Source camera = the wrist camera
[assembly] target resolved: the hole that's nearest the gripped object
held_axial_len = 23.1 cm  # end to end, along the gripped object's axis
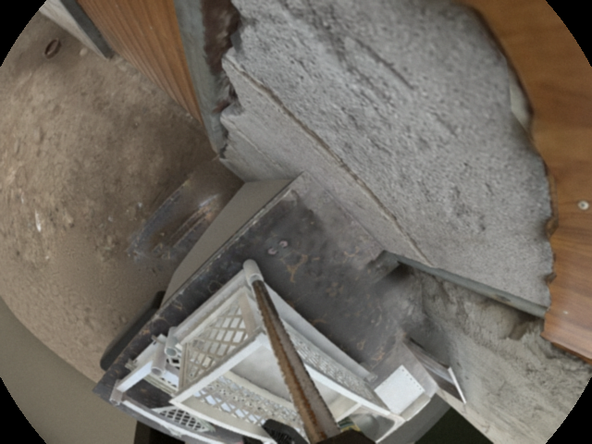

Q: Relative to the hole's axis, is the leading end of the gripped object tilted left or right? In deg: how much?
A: Right, 0.4 deg
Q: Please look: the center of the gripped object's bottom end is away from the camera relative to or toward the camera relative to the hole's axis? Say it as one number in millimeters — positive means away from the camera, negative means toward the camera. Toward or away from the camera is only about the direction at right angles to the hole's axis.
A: -6.4
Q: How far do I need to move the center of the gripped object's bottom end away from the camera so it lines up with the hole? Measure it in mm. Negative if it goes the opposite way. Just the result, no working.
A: 6.4
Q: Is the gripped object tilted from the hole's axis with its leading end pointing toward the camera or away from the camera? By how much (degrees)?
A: Away, 3.3 deg
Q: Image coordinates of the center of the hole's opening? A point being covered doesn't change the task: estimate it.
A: [255, 280]
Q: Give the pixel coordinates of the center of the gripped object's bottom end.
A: [257, 286]
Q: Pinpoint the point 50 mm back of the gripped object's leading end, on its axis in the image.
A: [265, 306]
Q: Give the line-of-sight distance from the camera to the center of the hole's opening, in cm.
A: 29.2 cm
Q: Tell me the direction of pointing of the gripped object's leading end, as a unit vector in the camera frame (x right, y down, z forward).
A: [-0.30, -0.13, 0.95]
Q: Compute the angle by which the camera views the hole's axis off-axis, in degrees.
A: 26.3 deg
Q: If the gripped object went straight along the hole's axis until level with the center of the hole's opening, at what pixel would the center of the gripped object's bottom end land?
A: [254, 276]
